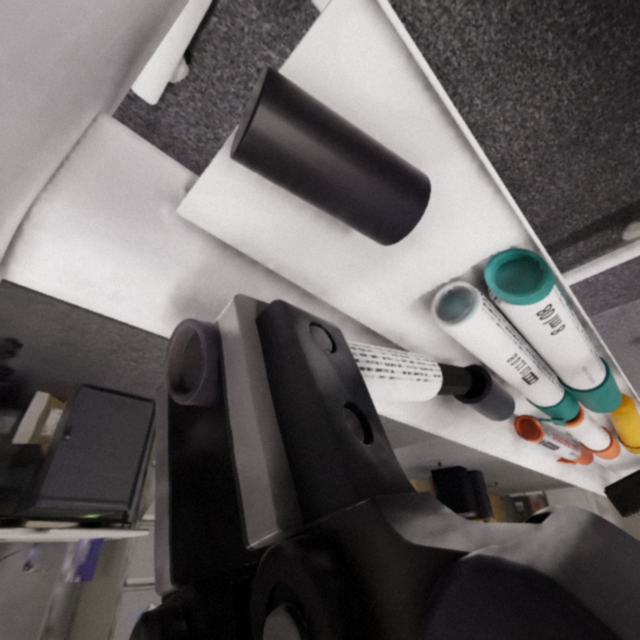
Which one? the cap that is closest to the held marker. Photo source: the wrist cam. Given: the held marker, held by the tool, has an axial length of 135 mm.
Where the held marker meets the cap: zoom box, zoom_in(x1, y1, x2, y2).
zoom_in(390, 320, 510, 440)
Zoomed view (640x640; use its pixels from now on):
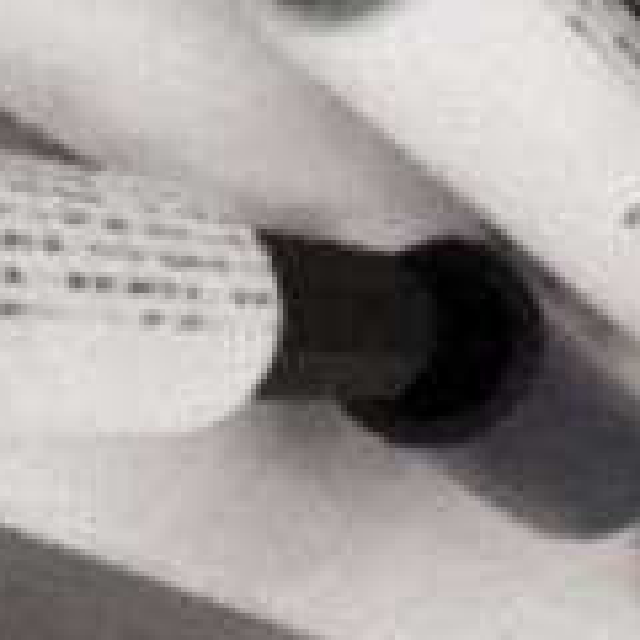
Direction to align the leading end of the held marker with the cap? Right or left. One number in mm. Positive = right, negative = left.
2.8
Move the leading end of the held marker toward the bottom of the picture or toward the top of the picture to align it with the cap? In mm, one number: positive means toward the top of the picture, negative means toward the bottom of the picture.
0.6
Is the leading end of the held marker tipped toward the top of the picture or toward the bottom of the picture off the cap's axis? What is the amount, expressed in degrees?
15 degrees up
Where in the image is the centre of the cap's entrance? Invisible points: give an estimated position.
(428, 339)
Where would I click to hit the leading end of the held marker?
(359, 323)
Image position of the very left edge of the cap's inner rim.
(346, 361)
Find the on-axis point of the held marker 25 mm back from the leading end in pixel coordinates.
(240, 313)
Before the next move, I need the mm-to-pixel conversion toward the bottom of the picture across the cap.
10.7
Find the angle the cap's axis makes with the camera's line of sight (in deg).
26
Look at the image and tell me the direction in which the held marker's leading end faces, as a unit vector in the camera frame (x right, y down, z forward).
[0.67, 0.16, 0.72]
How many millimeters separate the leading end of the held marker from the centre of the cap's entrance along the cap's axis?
9.1 mm
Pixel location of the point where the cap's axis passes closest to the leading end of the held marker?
(389, 308)
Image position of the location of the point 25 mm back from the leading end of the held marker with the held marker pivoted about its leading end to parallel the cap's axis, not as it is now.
(234, 228)
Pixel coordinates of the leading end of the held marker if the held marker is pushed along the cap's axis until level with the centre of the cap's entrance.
(399, 354)
